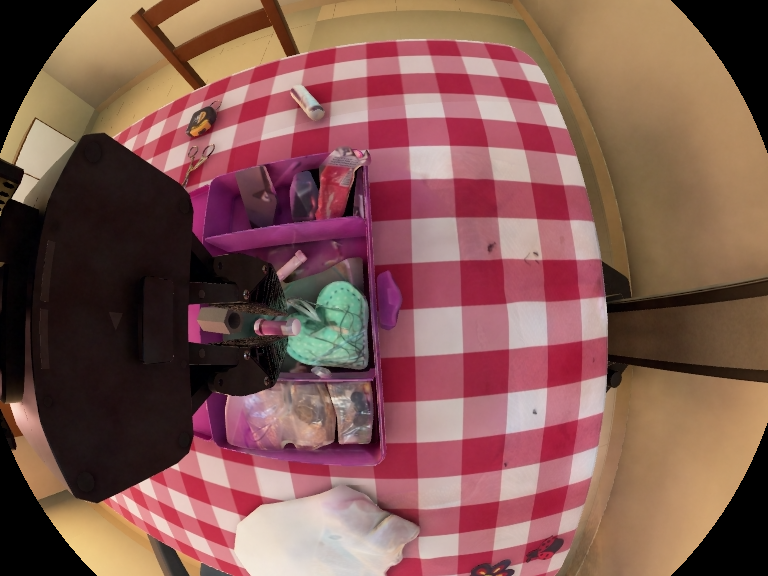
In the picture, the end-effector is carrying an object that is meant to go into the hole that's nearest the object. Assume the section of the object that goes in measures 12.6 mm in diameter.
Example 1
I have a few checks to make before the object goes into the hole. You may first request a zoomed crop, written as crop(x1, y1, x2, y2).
crop(180, 260, 300, 380)
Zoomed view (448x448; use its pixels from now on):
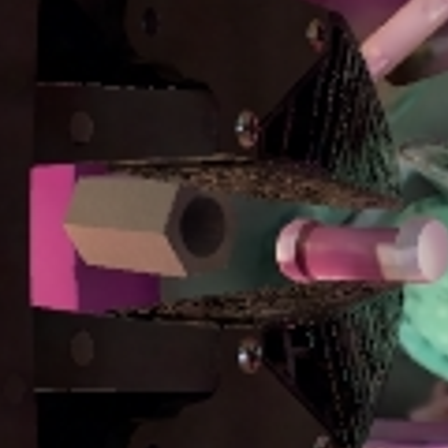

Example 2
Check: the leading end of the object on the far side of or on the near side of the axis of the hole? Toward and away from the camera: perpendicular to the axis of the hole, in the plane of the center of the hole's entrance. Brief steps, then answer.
Leading end at (295, 249), hole at (203, 226)
Gap along the axis ≈ 31.8 mm
Pushed straight in, it lands at (196, 241)
Its miss has a component of 6.4 px to the near side
Scale that way ≈ 3.28 px/mm
Offset = 6.4 / 3.28 = 2.0 mm
=> near side
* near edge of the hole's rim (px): (179, 224)
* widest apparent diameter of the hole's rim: 63 px
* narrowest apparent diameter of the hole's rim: 45 px
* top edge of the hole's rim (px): (205, 194)
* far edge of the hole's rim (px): (225, 228)
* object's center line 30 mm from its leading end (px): (412, 257)
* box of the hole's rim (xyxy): [180, 195, 225, 258]
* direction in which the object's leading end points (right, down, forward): [-0.95, 0.03, 0.30]
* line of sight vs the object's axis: 47°
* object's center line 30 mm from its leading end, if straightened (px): (410, 258)
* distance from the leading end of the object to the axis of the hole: 3.9 mm
